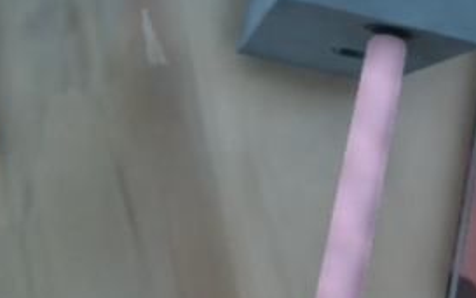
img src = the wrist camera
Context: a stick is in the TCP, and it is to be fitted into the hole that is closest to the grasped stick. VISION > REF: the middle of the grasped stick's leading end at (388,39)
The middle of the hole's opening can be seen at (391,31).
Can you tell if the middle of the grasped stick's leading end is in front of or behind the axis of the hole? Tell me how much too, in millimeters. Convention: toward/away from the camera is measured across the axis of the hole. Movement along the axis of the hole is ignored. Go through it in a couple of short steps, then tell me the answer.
Leading end at (388,39), hole at (391,31)
Gap along the axis ≈ 1.6 mm
Pushed straight in, it lands at (390,31)
Its miss has a component of 0.4 px away from the viewer
Scale that way ≈ 1.04 px/mm
Offset = 0.4 / 1.04 = 0.4 mm
Answer: behind, 0.4 mm
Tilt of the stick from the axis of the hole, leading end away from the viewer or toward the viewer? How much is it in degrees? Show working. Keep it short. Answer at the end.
If it were straight, the stick would be seen about 78° from end-on
It's seen about 69° from end-on
Its back end leans 78 - 69 = 9° toward the viewer, so its leading end points away from the viewer
Answer: away, 9 degrees
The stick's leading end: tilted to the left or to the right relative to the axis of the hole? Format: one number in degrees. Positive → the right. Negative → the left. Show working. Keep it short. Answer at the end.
Leading end at (388,39)
30 mm back along its center line: (361,180)
If it were straight, that would be at (362,183)
The difference has a component of 1.4 px to the left
At about 5.04 px/mm, that's 1.4 / 5.04 = 0.3 mm
Its back end leans asin(0.3 / 30) = 1° that way, so its leading end points to the right
Answer: 1
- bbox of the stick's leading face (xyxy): [370, 31, 407, 46]
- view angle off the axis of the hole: 78 degrees
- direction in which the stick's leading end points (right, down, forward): [0.18, -0.94, 0.29]
